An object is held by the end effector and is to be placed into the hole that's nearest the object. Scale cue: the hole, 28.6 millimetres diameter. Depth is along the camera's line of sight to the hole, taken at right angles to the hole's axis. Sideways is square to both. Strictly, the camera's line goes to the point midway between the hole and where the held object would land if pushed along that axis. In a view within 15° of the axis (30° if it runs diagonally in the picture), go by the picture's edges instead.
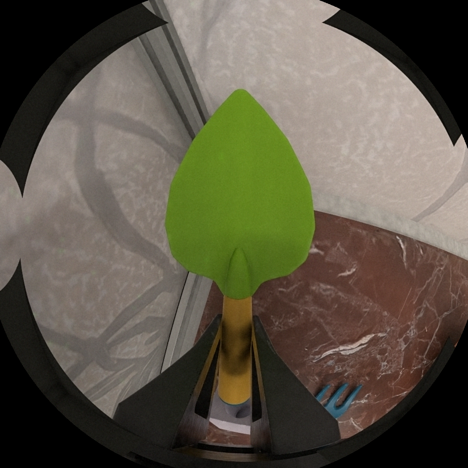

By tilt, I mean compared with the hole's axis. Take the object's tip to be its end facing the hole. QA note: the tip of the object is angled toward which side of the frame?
Left

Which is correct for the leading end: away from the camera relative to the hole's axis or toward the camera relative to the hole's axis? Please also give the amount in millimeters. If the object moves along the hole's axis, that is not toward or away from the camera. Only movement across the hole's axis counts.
away, 3.1 mm
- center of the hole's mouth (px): [240, 405]
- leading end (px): [234, 394]
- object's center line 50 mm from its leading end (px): [235, 360]
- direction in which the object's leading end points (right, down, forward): [-0.01, 0.99, 0.13]
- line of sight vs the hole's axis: 26°
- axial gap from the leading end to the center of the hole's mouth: 21.5 mm
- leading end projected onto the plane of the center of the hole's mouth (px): [240, 402]
